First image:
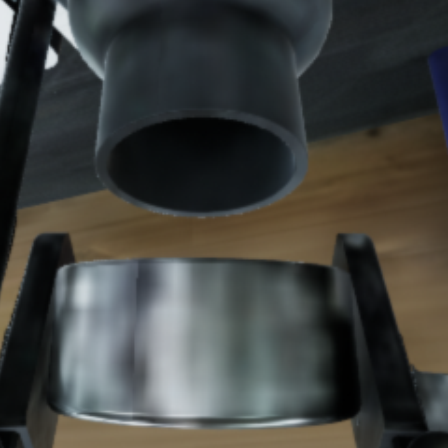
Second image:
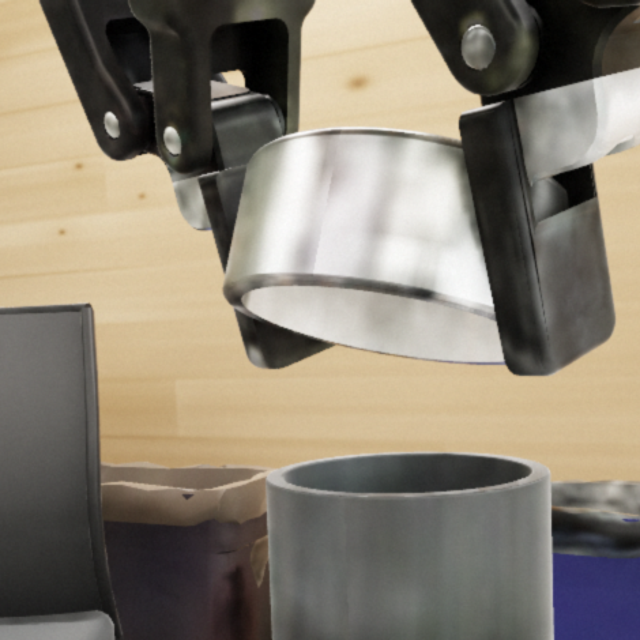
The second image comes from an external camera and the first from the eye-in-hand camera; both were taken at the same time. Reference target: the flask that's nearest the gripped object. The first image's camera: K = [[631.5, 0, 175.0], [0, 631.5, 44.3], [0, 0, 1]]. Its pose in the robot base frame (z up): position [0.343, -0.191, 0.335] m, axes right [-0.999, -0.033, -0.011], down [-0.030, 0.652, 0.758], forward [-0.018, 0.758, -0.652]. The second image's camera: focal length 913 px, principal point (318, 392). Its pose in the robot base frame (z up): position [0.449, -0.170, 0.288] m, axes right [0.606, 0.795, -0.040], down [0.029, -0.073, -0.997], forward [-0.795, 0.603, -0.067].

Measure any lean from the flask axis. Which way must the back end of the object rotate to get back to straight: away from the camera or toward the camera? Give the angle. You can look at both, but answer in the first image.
Toward the camera, 16°
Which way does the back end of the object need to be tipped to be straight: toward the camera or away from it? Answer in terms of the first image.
The back end needs to be tipped toward the camera.
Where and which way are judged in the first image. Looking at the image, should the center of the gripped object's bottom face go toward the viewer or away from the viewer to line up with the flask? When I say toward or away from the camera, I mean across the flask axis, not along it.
away
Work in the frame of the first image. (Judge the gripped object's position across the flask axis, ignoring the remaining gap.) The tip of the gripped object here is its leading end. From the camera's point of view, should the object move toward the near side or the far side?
Toward the far side.
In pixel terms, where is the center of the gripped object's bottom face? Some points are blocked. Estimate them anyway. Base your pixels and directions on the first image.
(202, 272)
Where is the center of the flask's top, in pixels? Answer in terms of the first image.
(201, 170)
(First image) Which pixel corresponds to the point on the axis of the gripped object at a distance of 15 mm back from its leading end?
(202, 357)
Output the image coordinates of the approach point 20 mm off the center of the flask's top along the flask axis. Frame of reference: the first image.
(202, 257)
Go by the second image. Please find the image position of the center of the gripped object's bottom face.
(386, 328)
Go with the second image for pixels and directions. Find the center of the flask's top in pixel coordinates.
(405, 470)
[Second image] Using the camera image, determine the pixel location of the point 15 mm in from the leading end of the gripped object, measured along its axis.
(402, 242)
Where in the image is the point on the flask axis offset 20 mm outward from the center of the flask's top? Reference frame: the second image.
(401, 354)
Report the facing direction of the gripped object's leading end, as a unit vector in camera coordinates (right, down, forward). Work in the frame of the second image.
[-0.18, 0.98, -0.11]
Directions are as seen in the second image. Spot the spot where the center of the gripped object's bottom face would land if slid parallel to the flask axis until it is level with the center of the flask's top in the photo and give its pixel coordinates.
(392, 473)
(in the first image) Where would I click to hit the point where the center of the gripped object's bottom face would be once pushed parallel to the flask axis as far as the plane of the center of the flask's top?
(200, 162)
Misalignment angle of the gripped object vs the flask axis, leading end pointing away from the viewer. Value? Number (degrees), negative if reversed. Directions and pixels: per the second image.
-11
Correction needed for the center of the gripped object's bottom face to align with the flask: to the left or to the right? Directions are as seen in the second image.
right
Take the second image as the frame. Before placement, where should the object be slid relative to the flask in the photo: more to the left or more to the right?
It should be slid more to the right.
